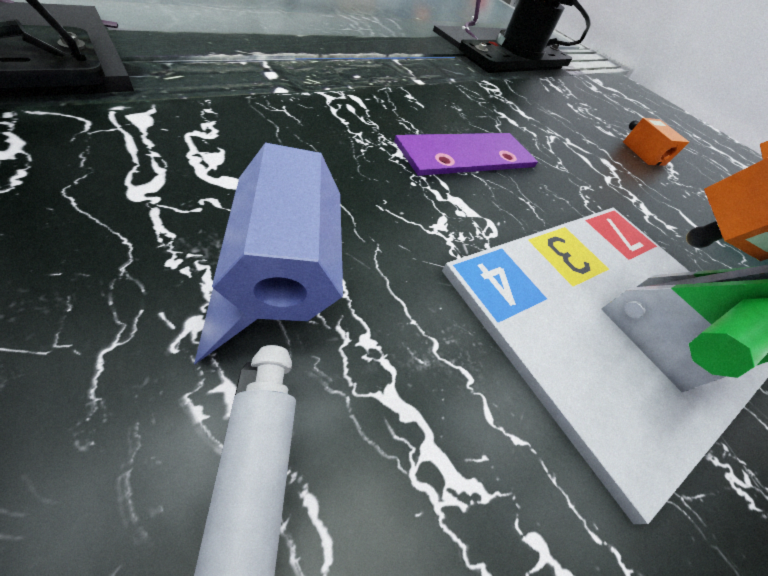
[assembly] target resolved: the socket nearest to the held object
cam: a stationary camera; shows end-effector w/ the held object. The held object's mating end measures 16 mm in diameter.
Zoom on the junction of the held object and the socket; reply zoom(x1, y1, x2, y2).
zoom(30, 186, 420, 576)
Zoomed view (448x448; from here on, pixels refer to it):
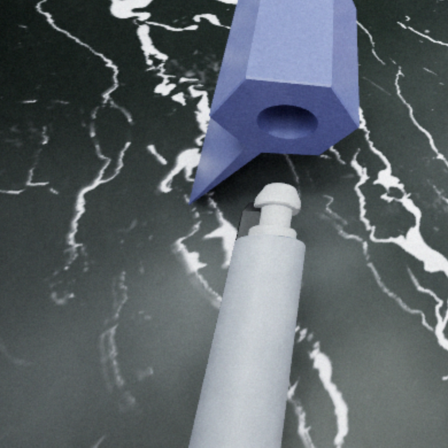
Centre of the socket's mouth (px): (287, 122)
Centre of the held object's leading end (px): (280, 188)
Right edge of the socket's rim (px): (318, 125)
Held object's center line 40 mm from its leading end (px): (248, 376)
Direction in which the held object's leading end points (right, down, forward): [-0.02, -0.83, 0.55]
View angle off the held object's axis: 68 deg
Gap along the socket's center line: 19.3 mm
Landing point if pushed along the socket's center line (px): (287, 126)
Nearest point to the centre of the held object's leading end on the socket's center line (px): (281, 185)

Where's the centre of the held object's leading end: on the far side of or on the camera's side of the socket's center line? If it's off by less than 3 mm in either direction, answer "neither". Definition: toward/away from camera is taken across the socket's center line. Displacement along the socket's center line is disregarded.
neither

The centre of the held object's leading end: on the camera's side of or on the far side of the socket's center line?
Far side

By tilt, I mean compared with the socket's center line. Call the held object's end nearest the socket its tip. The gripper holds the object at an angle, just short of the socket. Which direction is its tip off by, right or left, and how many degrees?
Right, 4 degrees

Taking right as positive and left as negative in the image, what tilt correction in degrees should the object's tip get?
-4°

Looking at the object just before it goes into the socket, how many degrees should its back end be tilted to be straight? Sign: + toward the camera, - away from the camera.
+3°

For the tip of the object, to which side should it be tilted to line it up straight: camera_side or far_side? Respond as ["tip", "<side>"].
["tip", "far_side"]
